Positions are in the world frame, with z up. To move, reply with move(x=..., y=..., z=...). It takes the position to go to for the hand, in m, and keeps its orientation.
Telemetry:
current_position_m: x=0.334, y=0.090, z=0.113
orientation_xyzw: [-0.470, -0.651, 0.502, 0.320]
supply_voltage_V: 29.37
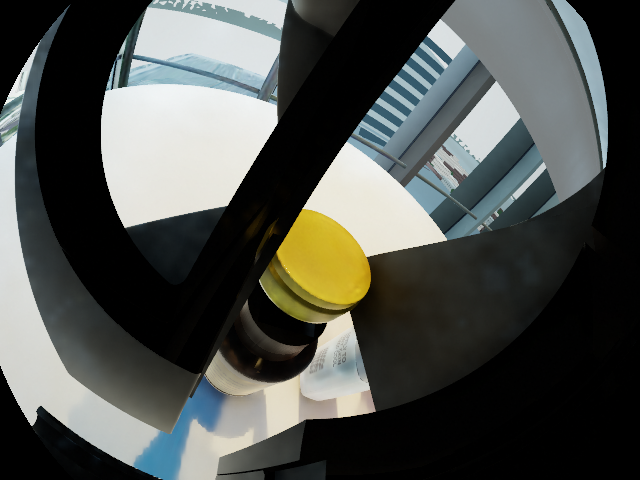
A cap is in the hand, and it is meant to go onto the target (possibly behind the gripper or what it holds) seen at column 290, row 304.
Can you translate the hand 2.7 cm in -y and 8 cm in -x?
move(x=0.254, y=0.063, z=0.113)
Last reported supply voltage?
29.37 V
